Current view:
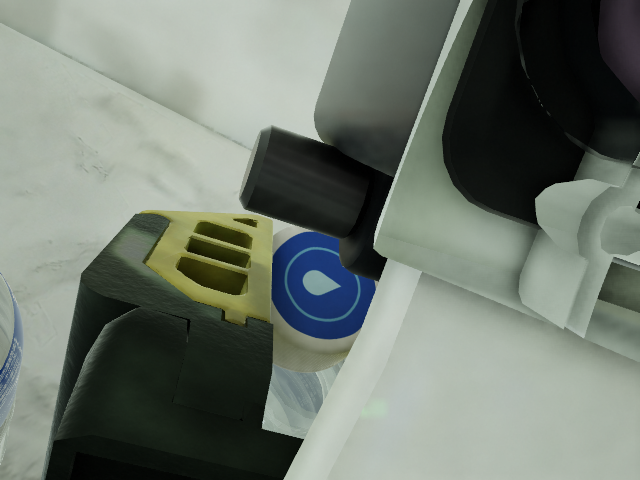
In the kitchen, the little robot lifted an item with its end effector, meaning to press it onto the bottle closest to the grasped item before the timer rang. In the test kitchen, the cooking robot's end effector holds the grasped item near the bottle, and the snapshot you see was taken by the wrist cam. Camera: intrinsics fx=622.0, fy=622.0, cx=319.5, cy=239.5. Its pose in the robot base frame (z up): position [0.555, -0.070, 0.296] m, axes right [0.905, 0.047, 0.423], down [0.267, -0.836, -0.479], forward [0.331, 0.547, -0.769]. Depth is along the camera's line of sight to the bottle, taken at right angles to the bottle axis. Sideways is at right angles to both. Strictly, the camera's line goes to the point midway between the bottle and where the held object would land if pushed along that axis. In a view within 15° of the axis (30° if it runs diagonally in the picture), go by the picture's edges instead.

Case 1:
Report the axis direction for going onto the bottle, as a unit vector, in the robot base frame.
[0.00, 0.00, -1.00]
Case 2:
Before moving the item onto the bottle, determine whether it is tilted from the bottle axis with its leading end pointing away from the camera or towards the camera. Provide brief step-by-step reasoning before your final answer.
Leading end at (300, 307)
10 mm back along its center line: (314, 292)
If it were straight, that would be at (318, 289)
The difference has a component of 4.6 px towards the camera
At about 3.68 px/mm, that's 4.6 / 3.68 = 1.2 mm
Its tail end leans asin(1.2 / 10) = 7° that way, so its leading end points away from the camera
Final answer: away
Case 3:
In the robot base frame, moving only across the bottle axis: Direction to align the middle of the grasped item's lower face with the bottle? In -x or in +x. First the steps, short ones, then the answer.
Move down in the image ≈ 12.8 mm, along [0.76, -0.65, 0.00]
Move away from the camera ≈ -4.1 mm, along [0.65, 0.76, 0.00]
x: 12.8 × 0.76 + -4.1 × 0.65 = 7.1 mm
Final answer: +x
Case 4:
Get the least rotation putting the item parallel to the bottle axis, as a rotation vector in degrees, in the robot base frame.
[-5, 5, 0]
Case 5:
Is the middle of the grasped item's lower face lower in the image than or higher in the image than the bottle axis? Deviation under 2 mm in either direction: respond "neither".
higher
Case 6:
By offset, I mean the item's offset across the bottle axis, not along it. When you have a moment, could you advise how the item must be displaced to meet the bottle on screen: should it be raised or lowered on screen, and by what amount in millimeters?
Lowered, 12.8 mm
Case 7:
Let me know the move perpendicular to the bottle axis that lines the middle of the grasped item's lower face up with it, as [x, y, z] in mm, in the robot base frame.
[7.0, -11.4, 0.0]
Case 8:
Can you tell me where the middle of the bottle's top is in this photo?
(319, 364)
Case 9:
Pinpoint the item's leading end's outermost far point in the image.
(344, 271)
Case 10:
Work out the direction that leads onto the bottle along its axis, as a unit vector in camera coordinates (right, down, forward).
[-0.42, 0.48, 0.77]
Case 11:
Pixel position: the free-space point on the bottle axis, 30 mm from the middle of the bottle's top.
(384, 314)
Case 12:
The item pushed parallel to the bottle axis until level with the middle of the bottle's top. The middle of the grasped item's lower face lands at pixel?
(294, 313)
